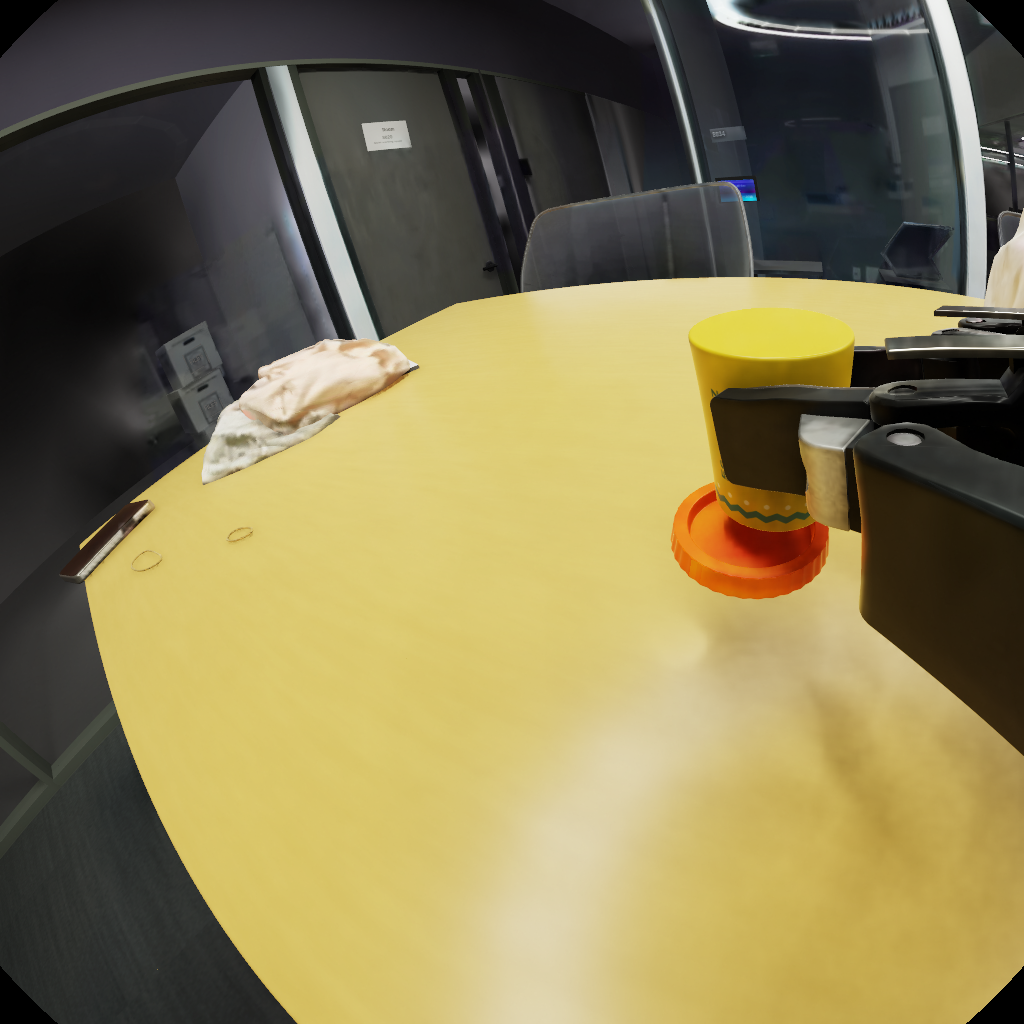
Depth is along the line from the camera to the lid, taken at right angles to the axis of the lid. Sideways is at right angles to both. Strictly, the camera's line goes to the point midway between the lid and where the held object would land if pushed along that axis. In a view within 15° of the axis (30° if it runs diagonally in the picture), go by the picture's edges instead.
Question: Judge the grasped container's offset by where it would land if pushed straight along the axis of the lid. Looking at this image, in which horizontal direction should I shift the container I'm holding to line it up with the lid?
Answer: To the left.
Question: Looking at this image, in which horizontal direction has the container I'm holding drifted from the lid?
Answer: To the right.
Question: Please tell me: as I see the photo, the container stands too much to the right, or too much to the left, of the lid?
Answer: Too much to the right
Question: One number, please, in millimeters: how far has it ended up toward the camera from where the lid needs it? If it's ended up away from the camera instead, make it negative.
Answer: -3.8 mm
